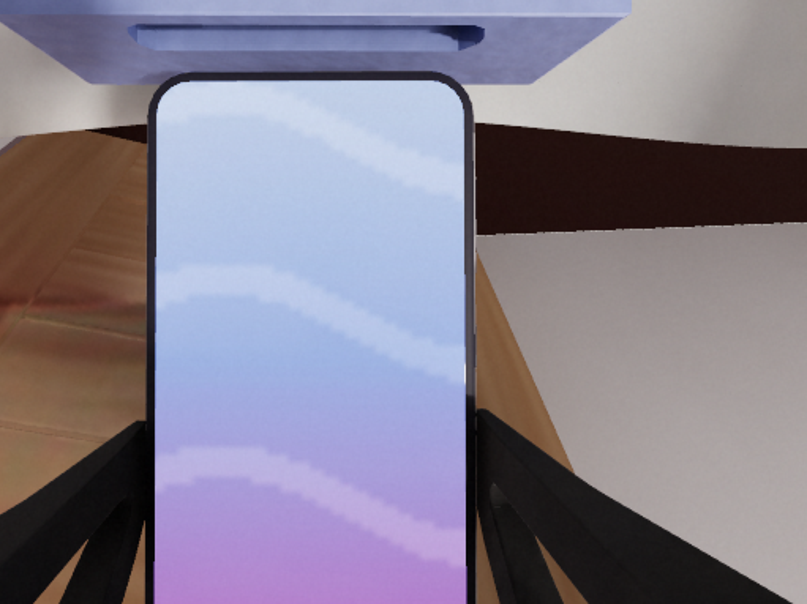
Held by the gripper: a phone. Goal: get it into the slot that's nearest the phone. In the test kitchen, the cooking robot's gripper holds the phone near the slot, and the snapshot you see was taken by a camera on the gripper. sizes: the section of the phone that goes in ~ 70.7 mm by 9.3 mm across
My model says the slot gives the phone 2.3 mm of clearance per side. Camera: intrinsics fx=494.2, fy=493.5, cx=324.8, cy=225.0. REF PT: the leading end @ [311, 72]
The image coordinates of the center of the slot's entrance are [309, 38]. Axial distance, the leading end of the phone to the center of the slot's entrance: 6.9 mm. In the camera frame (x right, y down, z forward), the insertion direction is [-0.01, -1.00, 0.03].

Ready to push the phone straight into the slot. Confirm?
Yes. It's lined up and straight, so slide it straight in.

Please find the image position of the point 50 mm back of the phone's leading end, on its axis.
[310, 302]

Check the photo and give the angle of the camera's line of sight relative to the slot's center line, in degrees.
68 degrees

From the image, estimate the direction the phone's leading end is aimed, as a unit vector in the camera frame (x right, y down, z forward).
[0.00, -1.00, 0.02]

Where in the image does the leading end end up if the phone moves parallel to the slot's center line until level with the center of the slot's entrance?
[311, 41]

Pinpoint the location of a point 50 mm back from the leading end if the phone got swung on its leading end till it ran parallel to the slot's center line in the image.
[313, 303]
